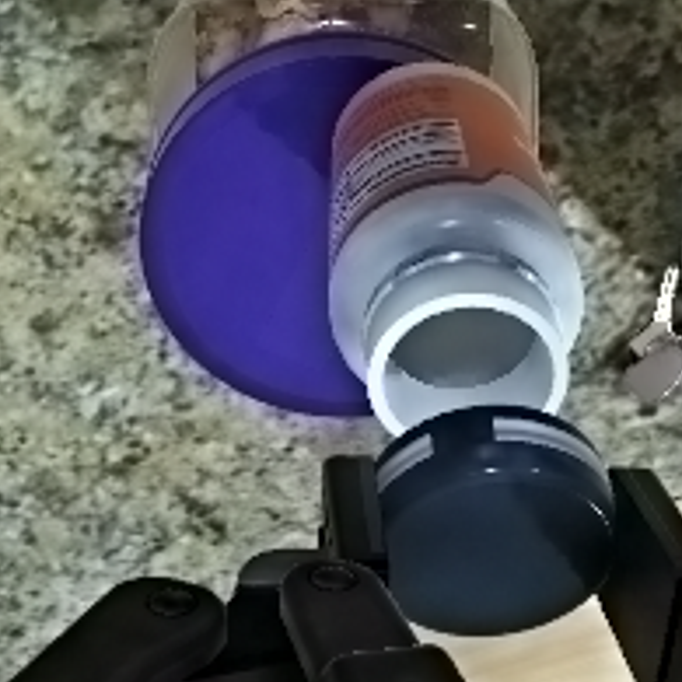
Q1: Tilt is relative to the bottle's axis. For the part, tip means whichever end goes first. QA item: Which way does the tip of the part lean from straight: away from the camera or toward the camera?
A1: The tip leans 5° toward the camera.
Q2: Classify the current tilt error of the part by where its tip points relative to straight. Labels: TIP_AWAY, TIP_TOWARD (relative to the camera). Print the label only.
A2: TIP_TOWARD
